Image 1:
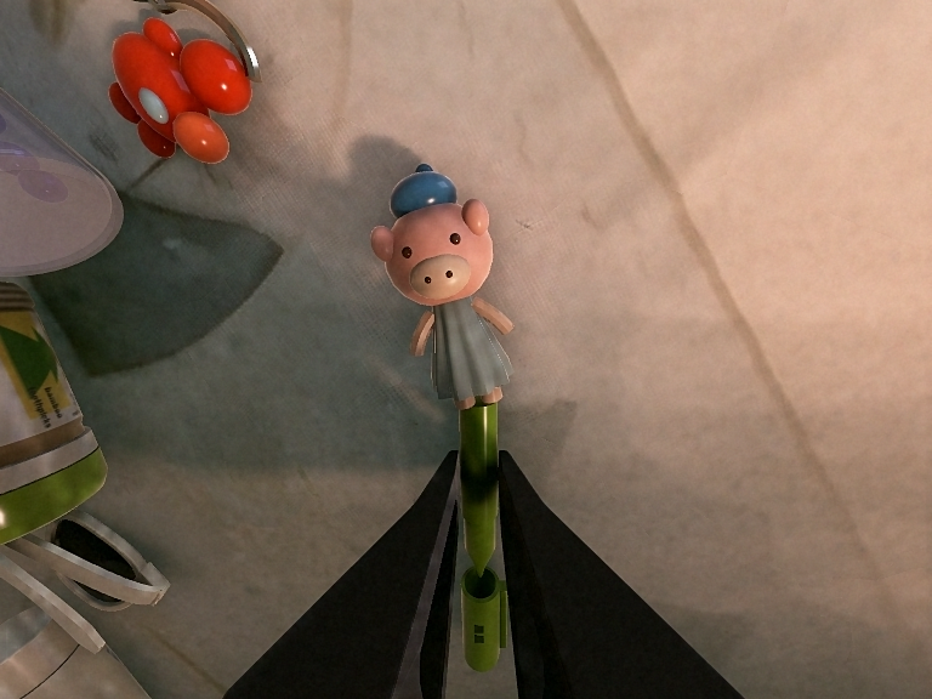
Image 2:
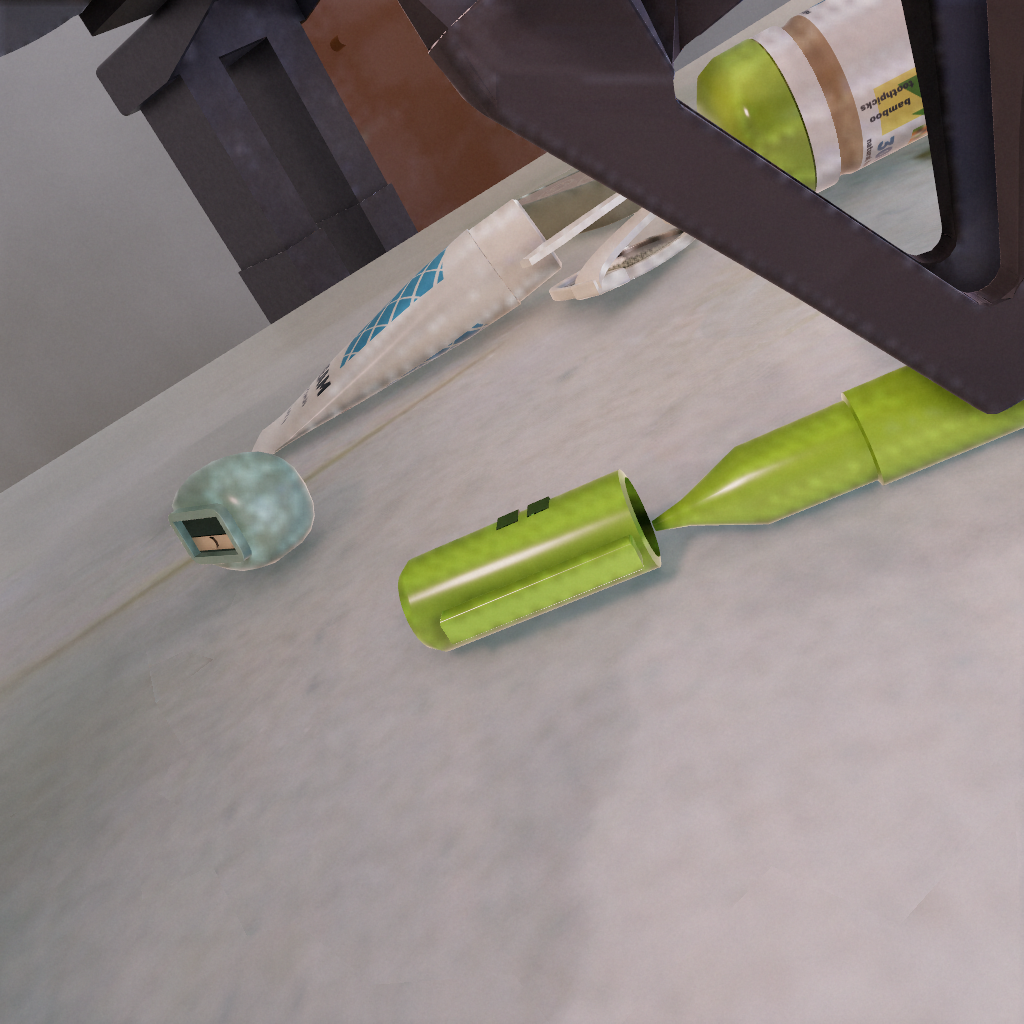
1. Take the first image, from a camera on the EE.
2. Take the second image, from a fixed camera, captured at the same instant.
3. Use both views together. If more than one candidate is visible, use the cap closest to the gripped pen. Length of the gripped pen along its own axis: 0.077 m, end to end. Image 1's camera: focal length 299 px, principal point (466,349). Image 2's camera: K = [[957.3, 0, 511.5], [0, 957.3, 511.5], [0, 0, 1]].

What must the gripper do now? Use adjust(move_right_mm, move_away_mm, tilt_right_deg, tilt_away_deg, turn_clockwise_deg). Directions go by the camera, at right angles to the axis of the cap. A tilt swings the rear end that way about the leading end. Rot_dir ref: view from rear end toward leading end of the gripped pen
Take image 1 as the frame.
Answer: adjust(-0.1, -2.1, 0, 0, 0)
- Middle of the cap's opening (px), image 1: (480,582)
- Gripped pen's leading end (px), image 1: (480,575)
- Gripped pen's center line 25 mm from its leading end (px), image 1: (479,523)
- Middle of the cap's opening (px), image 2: (642,516)
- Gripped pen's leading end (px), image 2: (654,526)
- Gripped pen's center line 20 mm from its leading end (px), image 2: (785,471)
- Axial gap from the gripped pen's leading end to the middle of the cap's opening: 0.9 mm
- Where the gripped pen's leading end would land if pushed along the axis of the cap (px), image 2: (648,528)
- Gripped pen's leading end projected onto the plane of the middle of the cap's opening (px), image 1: (480,577)
